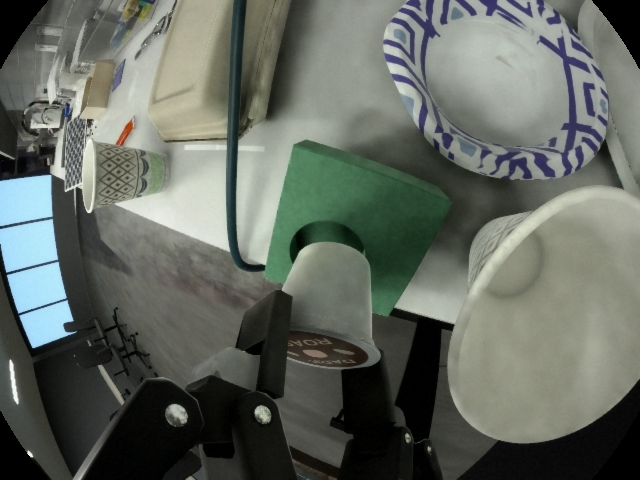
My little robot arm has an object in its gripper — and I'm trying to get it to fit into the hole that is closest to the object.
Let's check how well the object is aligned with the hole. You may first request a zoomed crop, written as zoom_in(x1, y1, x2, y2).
zoom_in(190, 100, 460, 370)
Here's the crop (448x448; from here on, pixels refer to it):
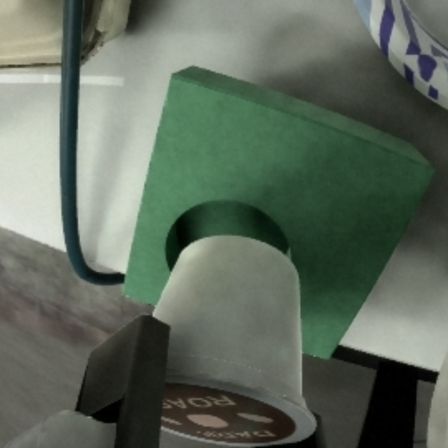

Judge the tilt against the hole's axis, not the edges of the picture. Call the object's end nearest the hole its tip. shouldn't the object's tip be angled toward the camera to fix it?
no

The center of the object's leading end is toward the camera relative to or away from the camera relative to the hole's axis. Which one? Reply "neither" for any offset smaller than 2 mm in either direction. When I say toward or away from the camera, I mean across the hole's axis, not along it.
Toward

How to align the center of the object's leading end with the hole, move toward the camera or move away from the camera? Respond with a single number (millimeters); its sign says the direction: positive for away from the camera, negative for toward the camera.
4.0
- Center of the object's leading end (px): (237,277)
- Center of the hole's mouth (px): (226,258)
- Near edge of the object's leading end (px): (247,236)
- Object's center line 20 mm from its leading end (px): (225,334)
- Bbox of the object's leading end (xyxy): [176, 234, 299, 311]
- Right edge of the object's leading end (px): (297,289)
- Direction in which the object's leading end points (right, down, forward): [0.18, -0.71, 0.68]
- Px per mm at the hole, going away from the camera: 2.5
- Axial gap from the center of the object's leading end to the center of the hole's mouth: 15.5 mm
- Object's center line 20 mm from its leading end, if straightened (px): (228,319)
